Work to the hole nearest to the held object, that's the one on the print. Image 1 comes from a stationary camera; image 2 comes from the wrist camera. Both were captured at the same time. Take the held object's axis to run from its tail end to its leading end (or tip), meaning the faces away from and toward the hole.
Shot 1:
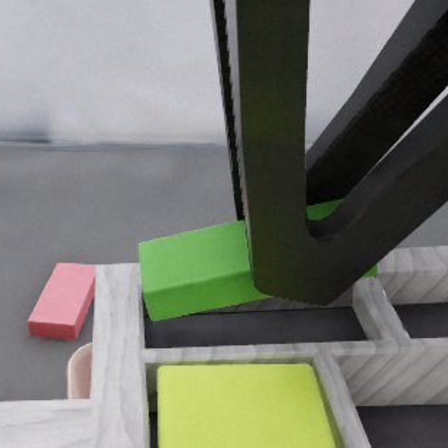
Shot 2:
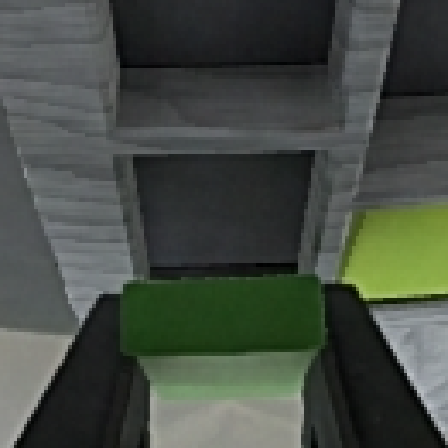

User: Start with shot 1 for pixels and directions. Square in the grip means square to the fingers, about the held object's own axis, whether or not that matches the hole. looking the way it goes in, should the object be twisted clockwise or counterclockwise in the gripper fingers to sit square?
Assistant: clockwise
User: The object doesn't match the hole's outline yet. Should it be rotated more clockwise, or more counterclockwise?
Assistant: It should be rotated more clockwise.
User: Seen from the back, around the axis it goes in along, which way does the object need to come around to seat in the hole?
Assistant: Clockwise
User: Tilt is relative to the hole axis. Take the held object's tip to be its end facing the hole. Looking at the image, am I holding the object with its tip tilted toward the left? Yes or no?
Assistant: No
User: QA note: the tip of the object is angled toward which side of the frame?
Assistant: Right
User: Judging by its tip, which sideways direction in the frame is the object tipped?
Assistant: Right
